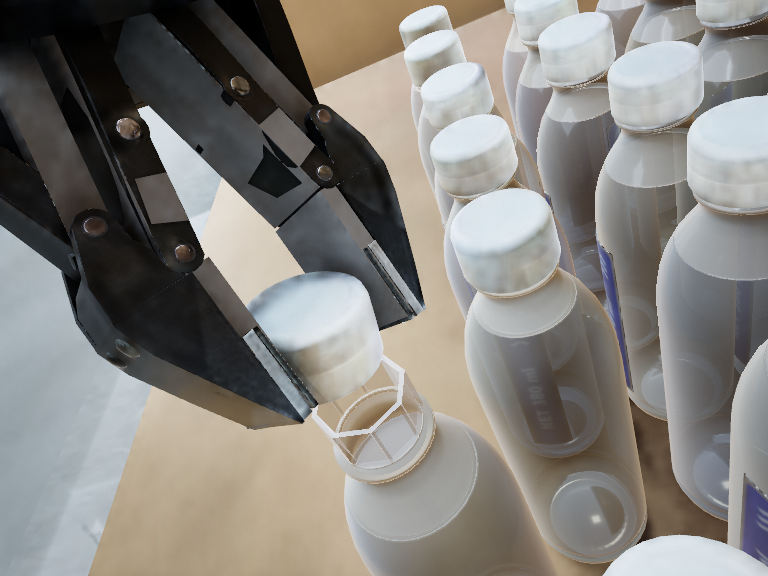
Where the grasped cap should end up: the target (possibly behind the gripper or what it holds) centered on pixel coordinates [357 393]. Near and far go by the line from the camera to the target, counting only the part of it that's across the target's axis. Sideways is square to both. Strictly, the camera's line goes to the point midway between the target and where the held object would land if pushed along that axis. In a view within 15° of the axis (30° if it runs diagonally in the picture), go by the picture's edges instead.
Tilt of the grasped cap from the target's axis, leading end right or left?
Left
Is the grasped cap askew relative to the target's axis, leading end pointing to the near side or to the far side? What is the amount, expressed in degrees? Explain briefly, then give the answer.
Leading end at (320, 362)
10 mm back along its center line: (309, 330)
If it were straight, that would be at (302, 336)
The difference has a component of 2.0 px to the far side
At about 2.55 px/mm, that's 2.0 / 2.55 = 0.8 mm
Its tail end leans asin(0.8 / 10) = 5° that way, so its leading end points to the near side
Answer: Near side, 5°
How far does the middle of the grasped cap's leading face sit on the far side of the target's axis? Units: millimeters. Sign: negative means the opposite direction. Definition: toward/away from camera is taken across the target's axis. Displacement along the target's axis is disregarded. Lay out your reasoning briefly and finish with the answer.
Leading end at (320, 362), target at (357, 393)
Gap along the axis ≈ 13.0 mm
Pushed straight on, it lands at (342, 393)
Its miss has a component of 9.3 px to the far side
Scale that way ≈ 2.73 px/mm
Offset = 9.3 / 2.73 = 3.4 mm
Answer: 3.4
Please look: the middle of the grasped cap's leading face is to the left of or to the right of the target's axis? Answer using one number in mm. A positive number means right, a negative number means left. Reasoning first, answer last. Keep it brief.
Leading end at (320, 362), target at (357, 393)
Gap along the axis ≈ 13.0 mm
Pushed straight on, it lands at (342, 393)
Its miss has a component of 13.0 px left
Scale that way ≈ 3.87 px/mm
Offset = 13.0 / 3.87 = 3.4 mm
Answer: -3.4
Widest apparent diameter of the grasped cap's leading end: 132 px
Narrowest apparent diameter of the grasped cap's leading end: 76 px
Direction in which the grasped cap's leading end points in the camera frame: [0.21, 0.84, 0.50]
